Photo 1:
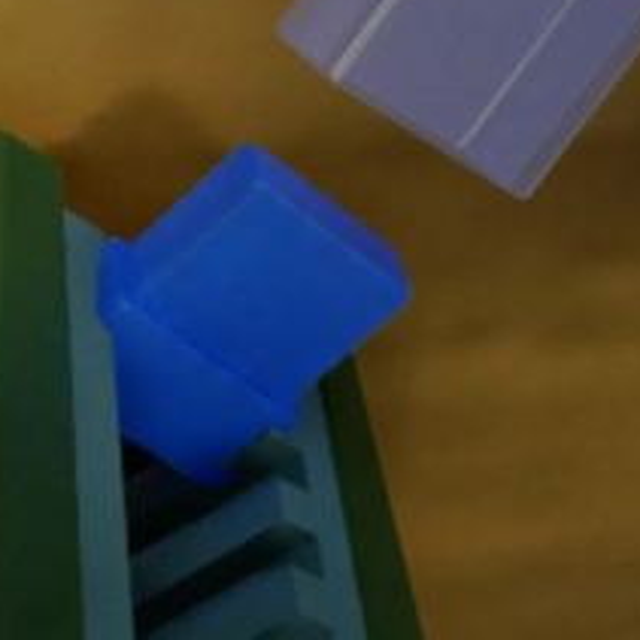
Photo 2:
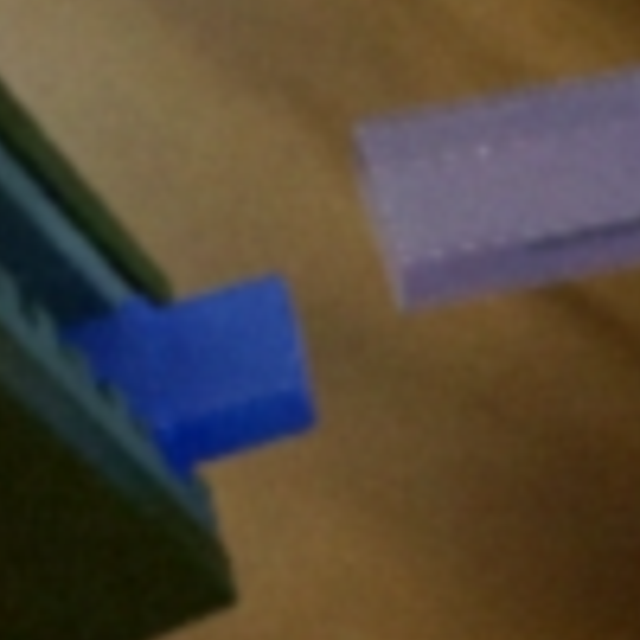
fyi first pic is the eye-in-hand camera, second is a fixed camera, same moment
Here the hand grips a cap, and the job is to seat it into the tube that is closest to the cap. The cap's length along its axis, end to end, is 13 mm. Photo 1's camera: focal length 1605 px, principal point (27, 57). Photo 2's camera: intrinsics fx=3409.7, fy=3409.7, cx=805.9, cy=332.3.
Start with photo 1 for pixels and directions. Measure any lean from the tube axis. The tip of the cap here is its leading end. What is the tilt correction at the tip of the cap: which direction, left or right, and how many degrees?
Left, 11°
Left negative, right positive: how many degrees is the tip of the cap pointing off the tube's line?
11°
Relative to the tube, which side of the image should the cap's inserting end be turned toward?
Left
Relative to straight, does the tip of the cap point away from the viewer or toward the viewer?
toward
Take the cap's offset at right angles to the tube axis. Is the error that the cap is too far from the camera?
Yes
